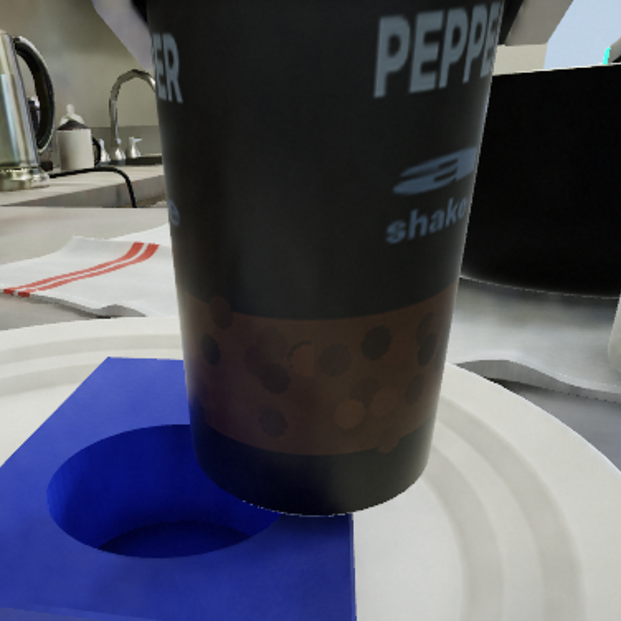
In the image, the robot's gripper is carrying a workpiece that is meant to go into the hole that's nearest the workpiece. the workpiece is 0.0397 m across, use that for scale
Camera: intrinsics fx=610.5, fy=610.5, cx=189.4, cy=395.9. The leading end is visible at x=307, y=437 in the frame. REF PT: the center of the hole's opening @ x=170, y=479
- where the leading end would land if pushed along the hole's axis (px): x=306, y=464
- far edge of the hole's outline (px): x=180, y=424
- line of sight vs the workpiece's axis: 53°

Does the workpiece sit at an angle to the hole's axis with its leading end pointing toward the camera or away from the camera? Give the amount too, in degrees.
away, 9°

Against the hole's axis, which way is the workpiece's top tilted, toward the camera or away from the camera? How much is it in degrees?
toward, 9°
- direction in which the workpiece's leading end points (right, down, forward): [0.09, 0.83, 0.54]

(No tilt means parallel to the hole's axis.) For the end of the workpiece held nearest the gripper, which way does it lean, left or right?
left

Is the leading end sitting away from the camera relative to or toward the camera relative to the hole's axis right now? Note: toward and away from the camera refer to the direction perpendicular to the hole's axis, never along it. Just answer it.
away

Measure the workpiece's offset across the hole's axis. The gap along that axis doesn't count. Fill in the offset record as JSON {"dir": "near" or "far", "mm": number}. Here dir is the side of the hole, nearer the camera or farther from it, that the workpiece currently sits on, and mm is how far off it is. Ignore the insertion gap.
{"dir": "far", "mm": 5}
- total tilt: 10°
